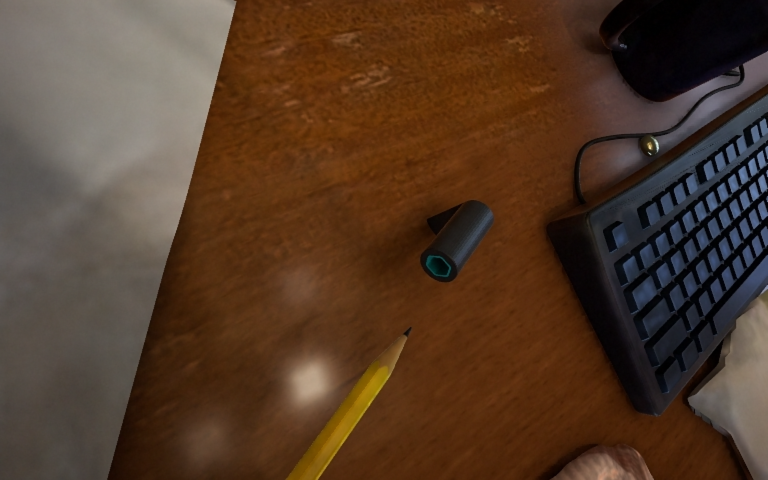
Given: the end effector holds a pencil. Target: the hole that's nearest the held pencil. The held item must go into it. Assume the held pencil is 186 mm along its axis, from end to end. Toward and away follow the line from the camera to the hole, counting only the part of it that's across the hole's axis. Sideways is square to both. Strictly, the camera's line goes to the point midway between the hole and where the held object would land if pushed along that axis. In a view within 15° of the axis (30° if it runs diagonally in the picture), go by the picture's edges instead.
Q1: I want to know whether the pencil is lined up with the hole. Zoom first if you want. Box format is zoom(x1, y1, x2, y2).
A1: zoom(340, 180, 550, 390)
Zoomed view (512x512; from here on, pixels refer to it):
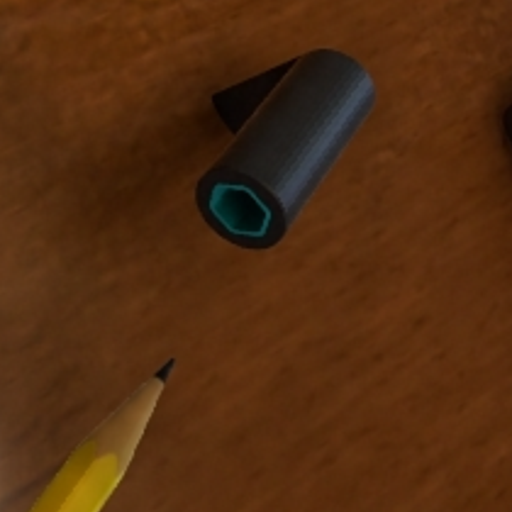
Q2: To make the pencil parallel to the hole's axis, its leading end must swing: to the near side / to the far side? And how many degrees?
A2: 10 degrees to the far side
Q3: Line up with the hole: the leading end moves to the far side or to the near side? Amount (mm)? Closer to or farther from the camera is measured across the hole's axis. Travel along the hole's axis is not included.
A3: 3 mm to the far side
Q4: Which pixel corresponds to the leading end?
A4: (174, 358)
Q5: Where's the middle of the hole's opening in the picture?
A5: (239, 210)
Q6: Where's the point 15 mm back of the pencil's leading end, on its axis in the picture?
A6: (116, 439)
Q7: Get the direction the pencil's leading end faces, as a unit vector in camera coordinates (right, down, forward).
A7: [0.57, -0.65, 0.50]
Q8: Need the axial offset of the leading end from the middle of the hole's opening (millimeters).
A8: 34
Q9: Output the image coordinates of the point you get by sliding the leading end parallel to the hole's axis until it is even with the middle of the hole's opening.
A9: (274, 218)
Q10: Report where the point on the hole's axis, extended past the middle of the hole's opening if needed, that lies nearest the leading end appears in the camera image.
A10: (136, 345)
